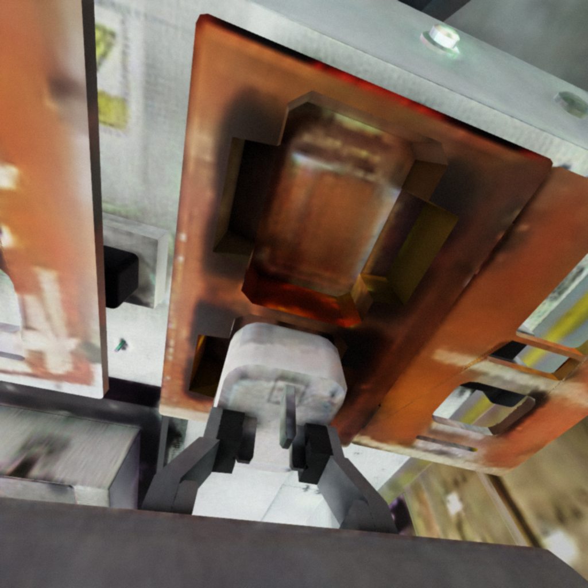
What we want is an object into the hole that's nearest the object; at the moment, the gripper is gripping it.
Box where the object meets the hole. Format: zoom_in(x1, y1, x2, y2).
zoom_in(80, 228, 440, 588)
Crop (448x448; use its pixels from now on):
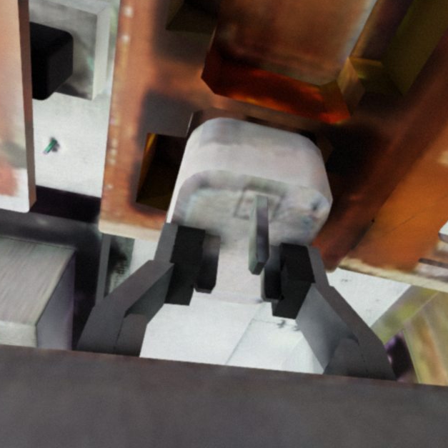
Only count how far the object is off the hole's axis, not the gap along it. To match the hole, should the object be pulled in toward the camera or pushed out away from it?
Pushed out
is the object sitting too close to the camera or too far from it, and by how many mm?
too close to the camera, 3 mm
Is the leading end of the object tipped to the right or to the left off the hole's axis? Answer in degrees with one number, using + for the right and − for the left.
-1
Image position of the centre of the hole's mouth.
(241, 191)
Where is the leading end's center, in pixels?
(240, 188)
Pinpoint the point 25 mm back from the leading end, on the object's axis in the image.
(237, 238)
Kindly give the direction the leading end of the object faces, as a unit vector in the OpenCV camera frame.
[-0.02, -0.50, 0.86]
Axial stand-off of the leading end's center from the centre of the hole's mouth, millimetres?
1 mm
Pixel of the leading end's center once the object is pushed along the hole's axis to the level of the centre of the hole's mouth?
(240, 186)
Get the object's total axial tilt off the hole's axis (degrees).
1
